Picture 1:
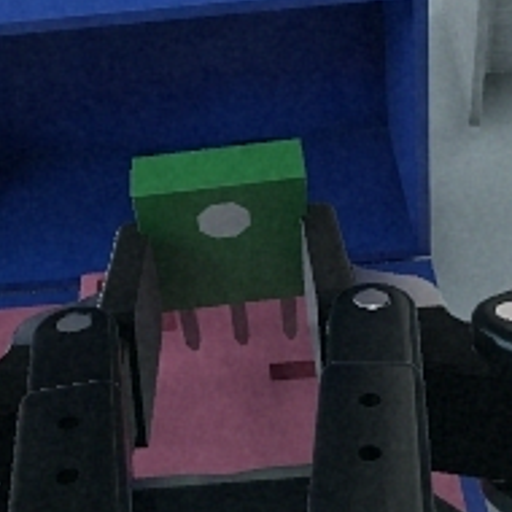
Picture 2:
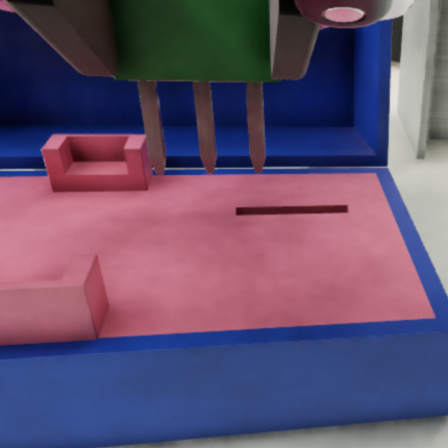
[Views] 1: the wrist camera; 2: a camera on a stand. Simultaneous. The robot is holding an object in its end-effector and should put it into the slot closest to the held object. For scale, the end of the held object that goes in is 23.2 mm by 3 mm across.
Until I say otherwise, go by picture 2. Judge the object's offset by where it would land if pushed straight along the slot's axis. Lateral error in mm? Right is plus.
-17 mm
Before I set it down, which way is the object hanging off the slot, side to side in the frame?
Left
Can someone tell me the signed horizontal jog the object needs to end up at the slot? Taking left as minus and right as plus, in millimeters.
+17 mm
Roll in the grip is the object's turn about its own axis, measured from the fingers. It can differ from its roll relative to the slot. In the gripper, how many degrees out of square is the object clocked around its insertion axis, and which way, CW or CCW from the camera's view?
2° CCW
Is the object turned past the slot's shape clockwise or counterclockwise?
counterclockwise
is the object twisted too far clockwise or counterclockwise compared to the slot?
counterclockwise
